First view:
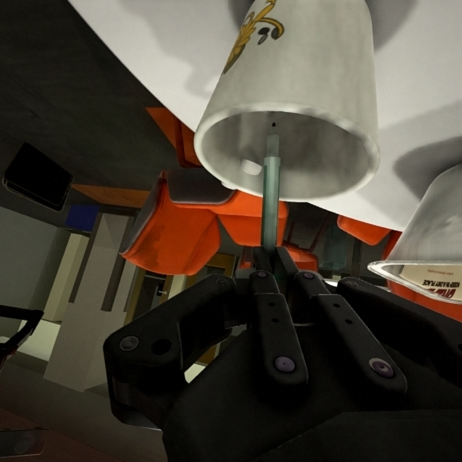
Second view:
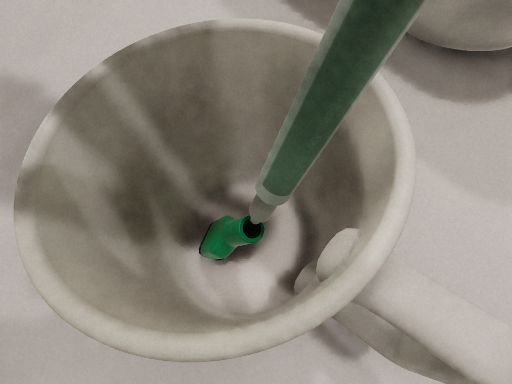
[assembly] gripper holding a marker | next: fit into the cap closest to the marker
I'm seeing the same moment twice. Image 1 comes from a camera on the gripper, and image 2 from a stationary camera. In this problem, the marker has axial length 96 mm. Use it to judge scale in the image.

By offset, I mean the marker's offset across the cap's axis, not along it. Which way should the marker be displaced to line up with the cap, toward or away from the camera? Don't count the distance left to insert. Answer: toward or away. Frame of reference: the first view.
away
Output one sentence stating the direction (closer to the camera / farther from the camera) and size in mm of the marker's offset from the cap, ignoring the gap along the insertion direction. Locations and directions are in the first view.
The marker is 2.9 mm closer to the camera.
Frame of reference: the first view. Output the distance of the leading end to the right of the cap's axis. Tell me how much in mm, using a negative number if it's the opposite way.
-0.4
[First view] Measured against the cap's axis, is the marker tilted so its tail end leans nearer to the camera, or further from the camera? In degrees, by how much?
14° nearer
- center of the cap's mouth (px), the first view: (277, 110)
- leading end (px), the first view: (273, 122)
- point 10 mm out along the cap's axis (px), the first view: (273, 127)
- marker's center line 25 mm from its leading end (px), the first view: (272, 164)
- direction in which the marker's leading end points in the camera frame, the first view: [0.03, -1.00, -0.07]
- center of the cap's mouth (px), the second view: (252, 228)
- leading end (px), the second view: (253, 223)
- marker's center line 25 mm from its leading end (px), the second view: (277, 182)
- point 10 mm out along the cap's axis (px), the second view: (264, 224)
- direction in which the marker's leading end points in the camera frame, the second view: [-0.26, 0.52, 0.82]
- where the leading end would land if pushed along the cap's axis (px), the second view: (244, 226)
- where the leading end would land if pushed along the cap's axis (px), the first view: (277, 109)
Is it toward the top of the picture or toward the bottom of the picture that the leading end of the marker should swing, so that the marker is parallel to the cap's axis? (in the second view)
up
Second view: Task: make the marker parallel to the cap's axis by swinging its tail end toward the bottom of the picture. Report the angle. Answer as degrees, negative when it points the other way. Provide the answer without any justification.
19
